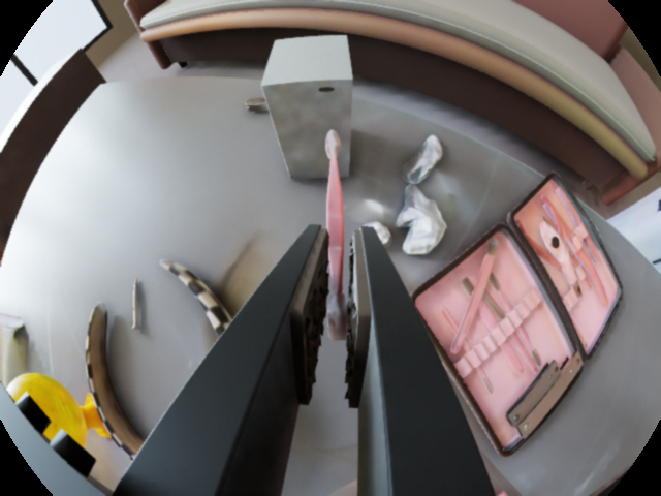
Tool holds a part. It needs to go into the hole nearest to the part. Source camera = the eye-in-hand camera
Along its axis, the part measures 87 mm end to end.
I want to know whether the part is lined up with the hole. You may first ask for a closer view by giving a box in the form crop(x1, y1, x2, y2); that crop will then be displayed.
crop(280, 60, 430, 210)
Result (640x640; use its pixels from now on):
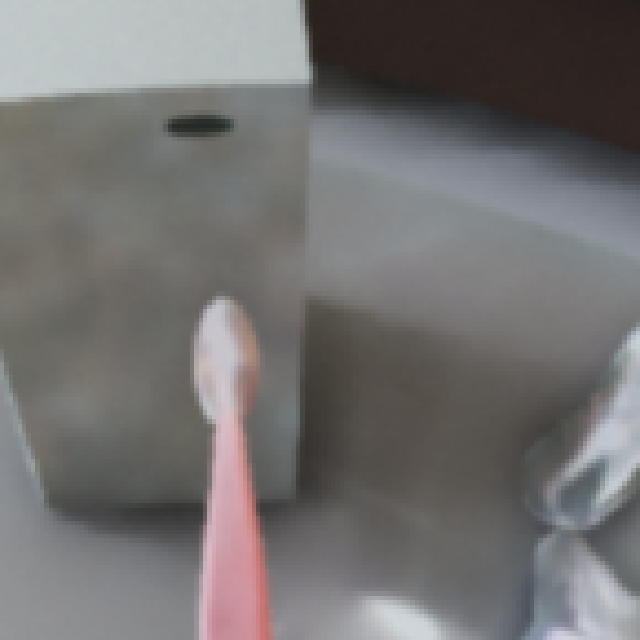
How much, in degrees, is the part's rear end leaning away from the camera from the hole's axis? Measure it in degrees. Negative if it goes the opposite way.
0
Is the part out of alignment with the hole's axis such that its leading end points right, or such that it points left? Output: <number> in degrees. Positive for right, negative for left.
-1
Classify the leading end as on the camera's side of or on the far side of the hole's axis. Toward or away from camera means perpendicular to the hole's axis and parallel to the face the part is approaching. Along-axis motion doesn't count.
far side
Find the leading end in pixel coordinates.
(223, 303)
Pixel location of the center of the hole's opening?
(199, 126)
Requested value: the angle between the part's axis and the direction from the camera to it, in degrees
46°
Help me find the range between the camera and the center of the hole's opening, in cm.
13.3 cm
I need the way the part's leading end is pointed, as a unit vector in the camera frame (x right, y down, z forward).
[-0.03, -0.95, 0.31]
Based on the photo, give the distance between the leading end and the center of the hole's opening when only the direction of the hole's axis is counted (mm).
23.2 mm
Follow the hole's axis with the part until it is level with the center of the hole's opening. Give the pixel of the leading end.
(220, 169)
